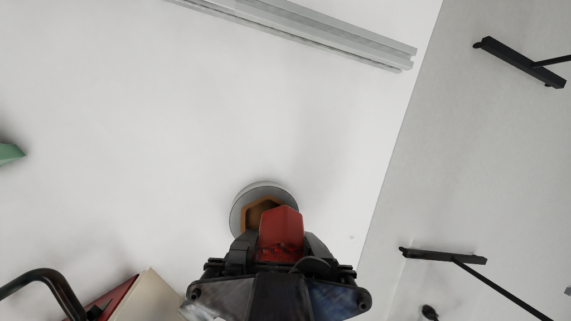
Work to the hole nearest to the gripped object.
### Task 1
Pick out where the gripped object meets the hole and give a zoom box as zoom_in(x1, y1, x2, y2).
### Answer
zoom_in(230, 180, 330, 280)
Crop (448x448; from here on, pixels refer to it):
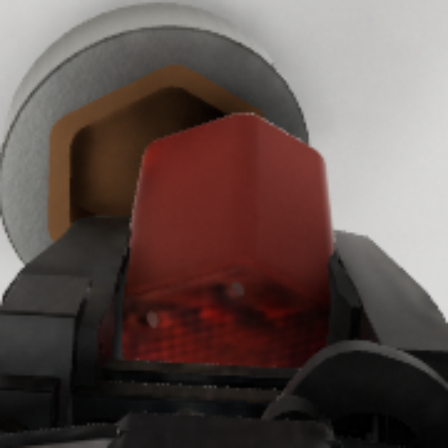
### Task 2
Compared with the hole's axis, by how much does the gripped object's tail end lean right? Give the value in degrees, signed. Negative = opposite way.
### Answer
-16
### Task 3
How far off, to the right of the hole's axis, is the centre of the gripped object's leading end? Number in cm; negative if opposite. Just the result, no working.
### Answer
1.50
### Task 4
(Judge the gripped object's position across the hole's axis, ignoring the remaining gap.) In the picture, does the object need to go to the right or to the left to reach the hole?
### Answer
It needs to go to the left.
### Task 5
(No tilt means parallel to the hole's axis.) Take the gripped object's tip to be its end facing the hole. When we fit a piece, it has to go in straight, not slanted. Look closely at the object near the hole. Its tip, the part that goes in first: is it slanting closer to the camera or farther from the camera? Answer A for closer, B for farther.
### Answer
A
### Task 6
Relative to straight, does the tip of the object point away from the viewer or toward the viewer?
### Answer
toward
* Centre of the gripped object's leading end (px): (232, 185)
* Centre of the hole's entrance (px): (160, 177)
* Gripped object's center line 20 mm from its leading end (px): (230, 257)
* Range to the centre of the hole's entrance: 20.1 cm
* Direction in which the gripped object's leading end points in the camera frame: [0.01, -0.43, 0.90]
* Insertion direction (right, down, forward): [-0.22, -0.19, 0.96]
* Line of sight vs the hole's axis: 29°
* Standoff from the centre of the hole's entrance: 0.98 cm
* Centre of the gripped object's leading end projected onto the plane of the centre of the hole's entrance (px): (224, 163)
